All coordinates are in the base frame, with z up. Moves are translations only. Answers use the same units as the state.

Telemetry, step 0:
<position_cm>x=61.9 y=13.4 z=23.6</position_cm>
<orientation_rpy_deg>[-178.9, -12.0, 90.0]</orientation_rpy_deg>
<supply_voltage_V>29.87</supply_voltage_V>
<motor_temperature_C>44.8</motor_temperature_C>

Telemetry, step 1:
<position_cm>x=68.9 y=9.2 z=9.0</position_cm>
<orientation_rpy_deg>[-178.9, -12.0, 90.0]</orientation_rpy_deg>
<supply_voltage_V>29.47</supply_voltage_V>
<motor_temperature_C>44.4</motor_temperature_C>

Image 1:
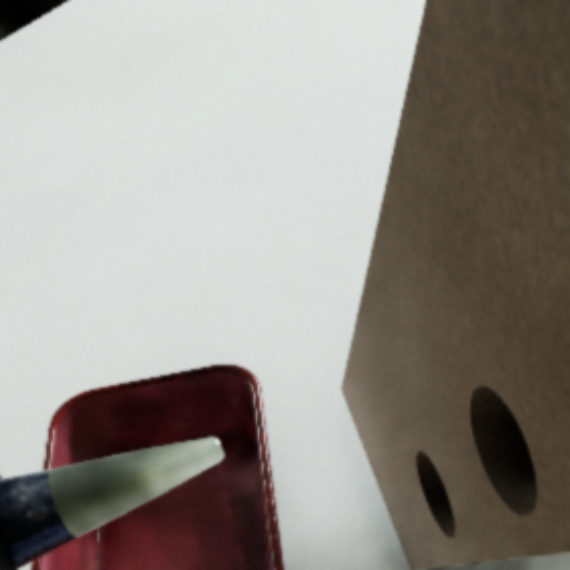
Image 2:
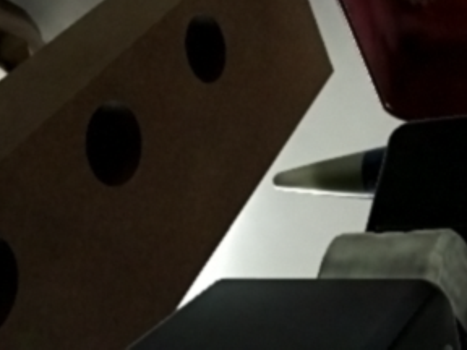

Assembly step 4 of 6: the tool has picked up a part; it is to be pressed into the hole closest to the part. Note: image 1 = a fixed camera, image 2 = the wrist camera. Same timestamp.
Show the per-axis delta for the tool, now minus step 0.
x=7.0 y=-4.2 z=-14.6
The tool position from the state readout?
x=68.9 y=9.2 z=9.0
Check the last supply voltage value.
29.47 V
